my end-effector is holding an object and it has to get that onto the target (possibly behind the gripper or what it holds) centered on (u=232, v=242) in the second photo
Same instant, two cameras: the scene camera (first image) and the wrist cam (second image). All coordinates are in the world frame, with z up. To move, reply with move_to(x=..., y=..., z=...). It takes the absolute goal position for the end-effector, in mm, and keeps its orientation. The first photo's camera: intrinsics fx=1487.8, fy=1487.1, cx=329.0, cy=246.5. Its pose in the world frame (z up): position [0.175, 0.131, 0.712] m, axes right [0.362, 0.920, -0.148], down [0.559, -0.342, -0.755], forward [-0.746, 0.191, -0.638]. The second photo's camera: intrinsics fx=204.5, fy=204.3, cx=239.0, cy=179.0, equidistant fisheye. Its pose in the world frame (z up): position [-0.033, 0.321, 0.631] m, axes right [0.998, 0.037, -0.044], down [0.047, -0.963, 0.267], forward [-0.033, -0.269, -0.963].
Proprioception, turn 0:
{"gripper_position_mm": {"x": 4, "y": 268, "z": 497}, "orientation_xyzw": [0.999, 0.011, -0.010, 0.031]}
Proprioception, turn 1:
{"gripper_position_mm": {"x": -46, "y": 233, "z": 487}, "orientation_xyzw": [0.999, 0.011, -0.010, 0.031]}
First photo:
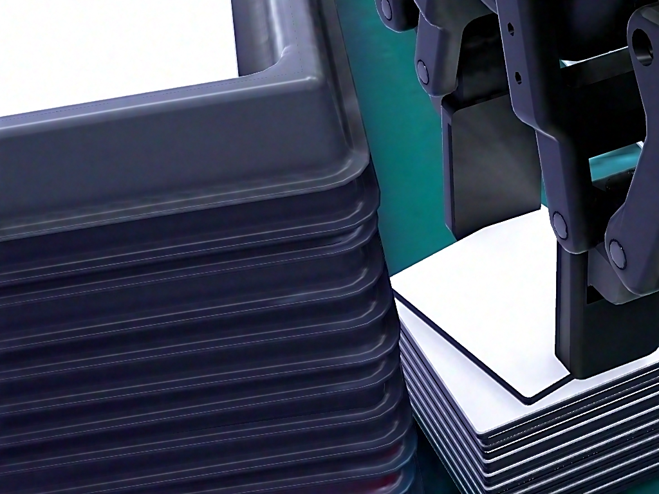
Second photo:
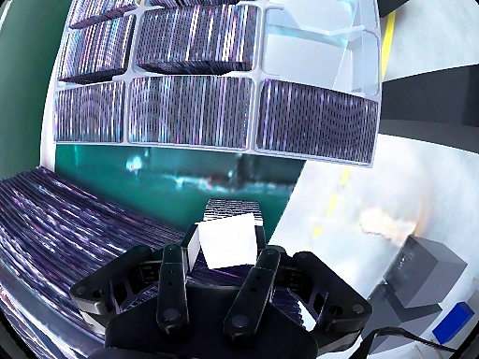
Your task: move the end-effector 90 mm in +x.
move_to(x=44, y=233, z=487)
